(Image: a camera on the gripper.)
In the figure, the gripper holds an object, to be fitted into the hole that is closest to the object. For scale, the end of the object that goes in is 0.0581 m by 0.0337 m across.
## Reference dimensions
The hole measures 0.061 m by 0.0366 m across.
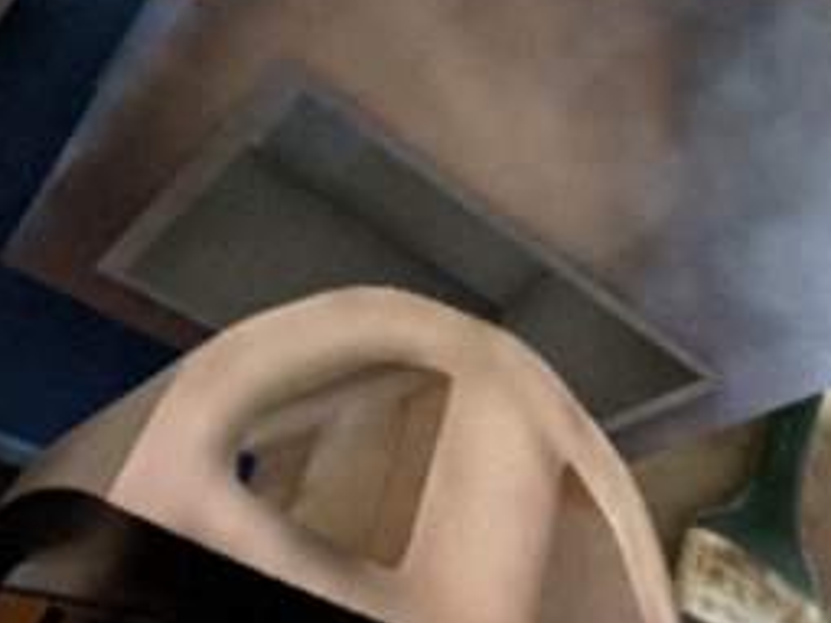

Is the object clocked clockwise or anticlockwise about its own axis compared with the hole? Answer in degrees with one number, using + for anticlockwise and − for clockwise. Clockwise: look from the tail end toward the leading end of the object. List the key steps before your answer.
Across its leading end, its midline runs from (352, 345) to (475, 432)
Matched to the hole, that would run from (352, 346) to (476, 432)
So it's rolled about 0°
=> 0

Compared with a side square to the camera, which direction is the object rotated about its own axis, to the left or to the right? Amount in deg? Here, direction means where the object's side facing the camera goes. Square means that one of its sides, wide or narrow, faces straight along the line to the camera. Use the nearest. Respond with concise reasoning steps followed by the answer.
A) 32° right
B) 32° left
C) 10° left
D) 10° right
Across its leading end, its midline runs from (352, 345) to (475, 432)
Square to the camera, that would run from (336, 366) to (497, 416)
So it's rolled about 32° to the right
=> A

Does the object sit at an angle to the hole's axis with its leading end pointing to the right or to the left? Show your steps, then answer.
Leading end at (416, 391)
20 mm back along its center line: (363, 565)
If it were straight, that would be at (397, 570)
The difference has a component of 33.9 px to the left
At about 10.48 px/mm, that's 33.9 / 10.48 = 3.2 mm
Its tail end leans asin(3.2 / 20) = 9° that way, so its leading end points to the right
=> Right

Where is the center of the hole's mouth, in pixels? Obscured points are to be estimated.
(424, 327)

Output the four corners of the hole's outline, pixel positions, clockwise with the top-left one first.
(301, 89), (705, 378), (495, 466), (122, 273)

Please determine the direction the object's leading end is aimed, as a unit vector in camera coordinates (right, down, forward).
[0.24, -0.73, 0.64]

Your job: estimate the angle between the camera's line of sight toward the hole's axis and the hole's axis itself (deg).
54°

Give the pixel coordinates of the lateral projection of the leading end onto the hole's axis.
(416, 394)

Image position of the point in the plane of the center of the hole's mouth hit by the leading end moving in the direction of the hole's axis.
(424, 324)
